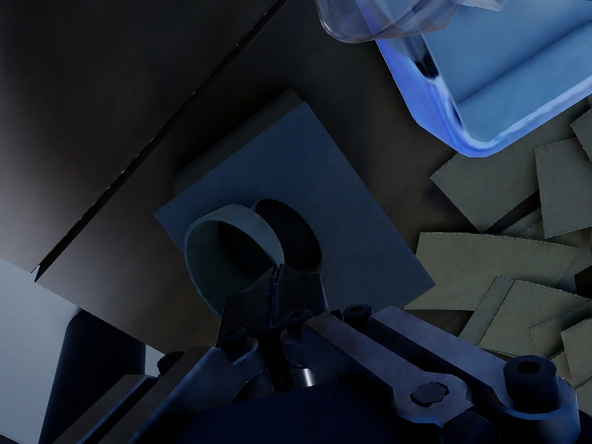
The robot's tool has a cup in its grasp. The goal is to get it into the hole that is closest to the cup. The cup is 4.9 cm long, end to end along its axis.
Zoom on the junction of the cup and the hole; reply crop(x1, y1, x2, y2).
crop(130, 130, 350, 350)
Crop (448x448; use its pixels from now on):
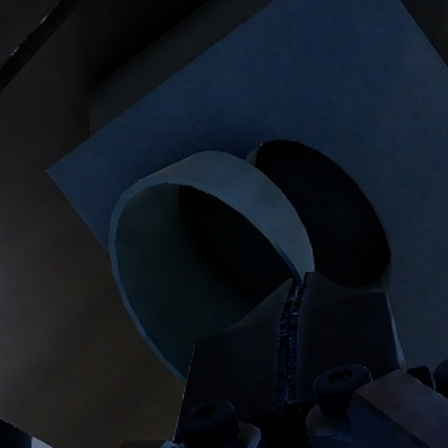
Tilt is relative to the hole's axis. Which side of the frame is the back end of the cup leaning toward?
Right
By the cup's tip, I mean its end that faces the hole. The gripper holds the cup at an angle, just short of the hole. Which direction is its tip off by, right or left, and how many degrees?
Left, 2 degrees
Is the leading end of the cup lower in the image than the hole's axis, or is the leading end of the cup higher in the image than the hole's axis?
Higher
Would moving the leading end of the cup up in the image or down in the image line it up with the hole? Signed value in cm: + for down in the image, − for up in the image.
0.17
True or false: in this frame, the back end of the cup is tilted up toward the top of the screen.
False
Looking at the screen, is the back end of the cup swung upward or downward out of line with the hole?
downward
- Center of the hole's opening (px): [315, 230]
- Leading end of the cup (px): [245, 230]
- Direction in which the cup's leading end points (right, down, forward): [0.02, -0.20, 0.98]
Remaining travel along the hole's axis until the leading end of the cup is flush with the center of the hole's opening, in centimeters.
Hard to tell when looking along the axis: about 0.00 to 1.40 cm. A side view would settle it.
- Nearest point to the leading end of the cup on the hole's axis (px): [312, 239]
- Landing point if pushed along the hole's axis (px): [251, 222]
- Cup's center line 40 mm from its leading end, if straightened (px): [215, 274]
